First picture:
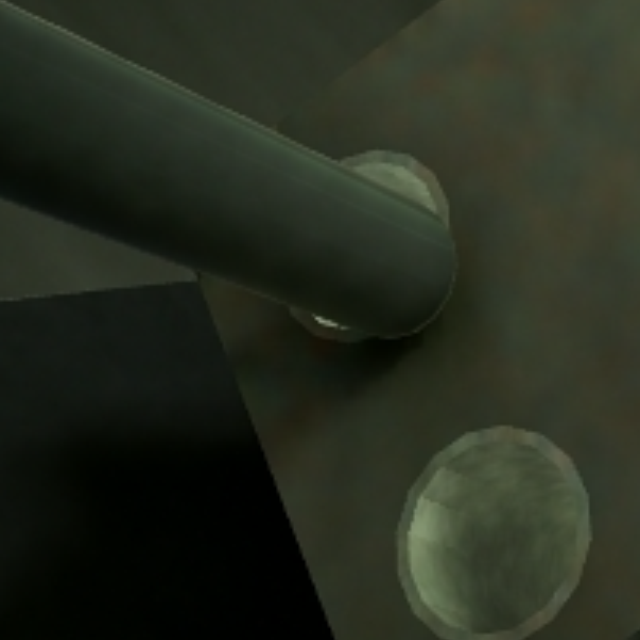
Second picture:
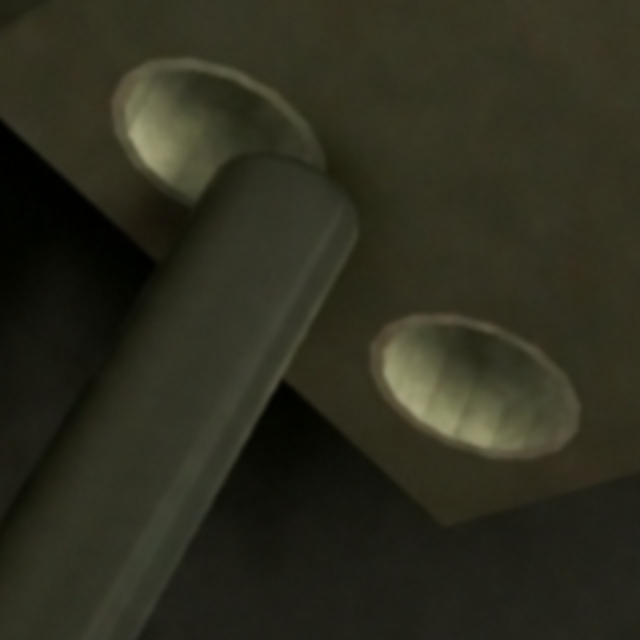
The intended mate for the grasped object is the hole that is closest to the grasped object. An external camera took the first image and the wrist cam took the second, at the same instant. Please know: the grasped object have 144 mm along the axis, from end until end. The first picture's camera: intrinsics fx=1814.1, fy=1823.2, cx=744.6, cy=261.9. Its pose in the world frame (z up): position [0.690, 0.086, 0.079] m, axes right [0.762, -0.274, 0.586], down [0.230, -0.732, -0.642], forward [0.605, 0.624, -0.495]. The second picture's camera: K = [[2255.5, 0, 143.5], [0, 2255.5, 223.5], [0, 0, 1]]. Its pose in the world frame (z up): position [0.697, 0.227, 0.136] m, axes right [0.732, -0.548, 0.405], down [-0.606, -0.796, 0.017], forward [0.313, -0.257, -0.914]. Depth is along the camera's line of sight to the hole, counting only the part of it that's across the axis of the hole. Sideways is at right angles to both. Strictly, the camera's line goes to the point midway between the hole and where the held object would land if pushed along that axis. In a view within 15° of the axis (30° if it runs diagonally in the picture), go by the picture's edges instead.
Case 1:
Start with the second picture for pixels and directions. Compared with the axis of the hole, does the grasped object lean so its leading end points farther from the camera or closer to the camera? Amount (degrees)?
5° closer
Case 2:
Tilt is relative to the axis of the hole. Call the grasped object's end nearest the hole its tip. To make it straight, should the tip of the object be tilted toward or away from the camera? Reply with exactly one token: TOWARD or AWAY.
AWAY
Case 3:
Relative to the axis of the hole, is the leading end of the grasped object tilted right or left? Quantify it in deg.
3° right
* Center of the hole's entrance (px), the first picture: (362, 244)
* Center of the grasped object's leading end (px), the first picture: (411, 276)
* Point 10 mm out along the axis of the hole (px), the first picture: (287, 201)
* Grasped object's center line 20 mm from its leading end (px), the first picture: (231, 199)
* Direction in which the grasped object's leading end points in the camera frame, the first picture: [0.47, 0.27, 0.84]
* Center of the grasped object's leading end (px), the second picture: (296, 191)
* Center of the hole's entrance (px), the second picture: (217, 144)
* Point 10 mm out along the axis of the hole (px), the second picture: (165, 243)
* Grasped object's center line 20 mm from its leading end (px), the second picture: (173, 405)
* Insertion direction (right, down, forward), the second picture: [0.38, -0.70, 0.60]
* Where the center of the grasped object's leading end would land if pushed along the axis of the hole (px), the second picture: (299, 184)
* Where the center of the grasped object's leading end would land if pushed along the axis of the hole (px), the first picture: (416, 279)
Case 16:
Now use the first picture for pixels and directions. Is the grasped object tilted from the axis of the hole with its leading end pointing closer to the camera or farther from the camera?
Closer
